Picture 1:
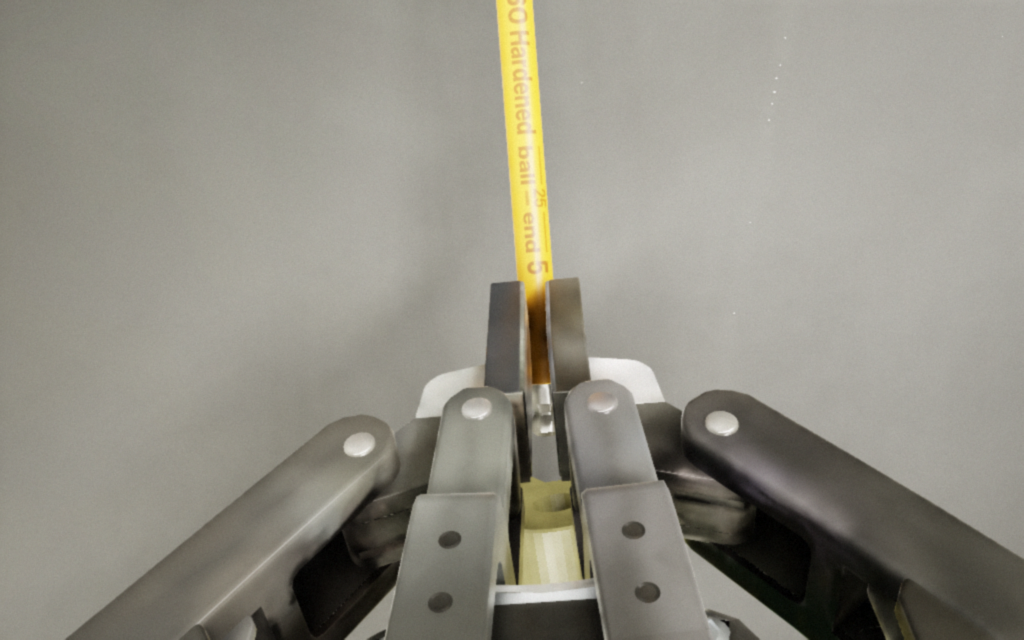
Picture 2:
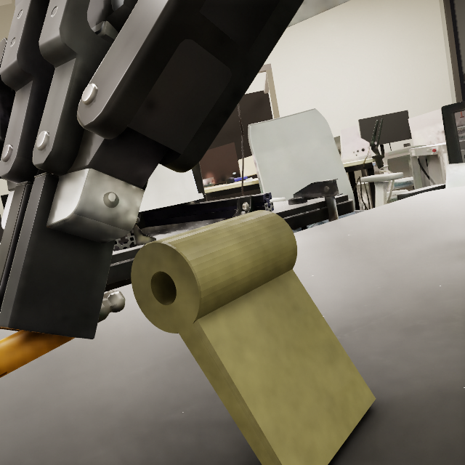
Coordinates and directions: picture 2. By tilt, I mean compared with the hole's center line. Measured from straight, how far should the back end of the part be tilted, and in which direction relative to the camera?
6°, toward the camera
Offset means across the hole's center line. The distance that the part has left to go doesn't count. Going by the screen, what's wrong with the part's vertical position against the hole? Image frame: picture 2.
It's high
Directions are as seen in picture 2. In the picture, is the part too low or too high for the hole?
It's too high in the picture.
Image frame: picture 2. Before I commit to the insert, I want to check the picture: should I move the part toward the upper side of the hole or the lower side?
Move it toward the lower side in the picture.
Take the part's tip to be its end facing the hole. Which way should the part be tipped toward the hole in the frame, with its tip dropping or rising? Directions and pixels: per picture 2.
dropping
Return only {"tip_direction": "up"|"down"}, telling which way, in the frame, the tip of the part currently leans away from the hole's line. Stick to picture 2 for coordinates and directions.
{"tip_direction": "up"}
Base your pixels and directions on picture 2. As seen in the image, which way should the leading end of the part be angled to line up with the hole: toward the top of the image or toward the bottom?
bottom
